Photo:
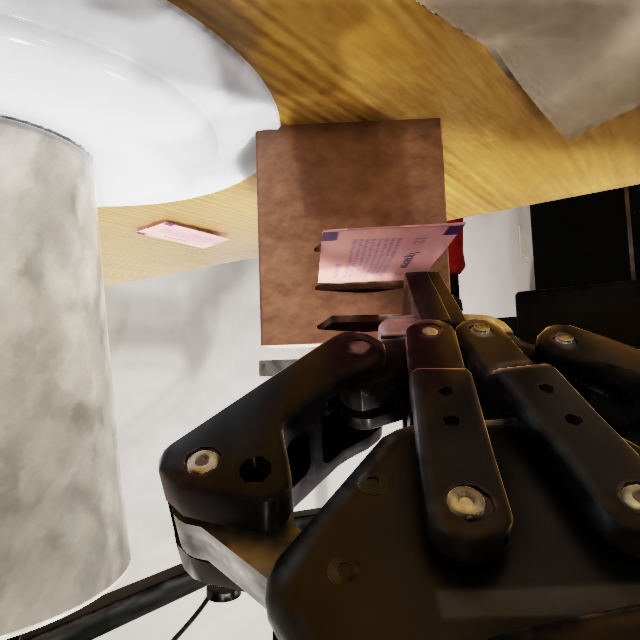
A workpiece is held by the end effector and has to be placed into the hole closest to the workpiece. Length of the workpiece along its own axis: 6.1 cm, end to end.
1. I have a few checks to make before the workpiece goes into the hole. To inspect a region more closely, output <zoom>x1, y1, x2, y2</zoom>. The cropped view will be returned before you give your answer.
<zoom>260, 190, 480, 410</zoom>
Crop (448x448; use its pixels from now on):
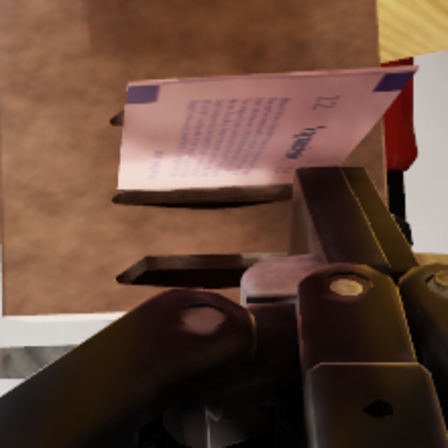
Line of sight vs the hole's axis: 9°
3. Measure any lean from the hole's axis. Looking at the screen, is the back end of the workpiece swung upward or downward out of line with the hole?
upward
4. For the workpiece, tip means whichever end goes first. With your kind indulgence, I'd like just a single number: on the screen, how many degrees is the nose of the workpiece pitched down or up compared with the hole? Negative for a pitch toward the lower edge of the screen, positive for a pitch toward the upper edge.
-3°
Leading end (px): [222, 185]
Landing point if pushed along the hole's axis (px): [219, 191]
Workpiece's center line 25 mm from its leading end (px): [239, 150]
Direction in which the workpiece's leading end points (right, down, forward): [0.00, 0.13, 0.99]
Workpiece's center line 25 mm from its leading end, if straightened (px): [234, 160]
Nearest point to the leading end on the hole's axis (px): [225, 185]
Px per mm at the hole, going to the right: 5.7
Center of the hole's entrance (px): [222, 191]
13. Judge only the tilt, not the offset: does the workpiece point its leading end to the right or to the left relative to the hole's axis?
Left
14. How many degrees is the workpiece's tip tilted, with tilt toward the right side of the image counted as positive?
-2°
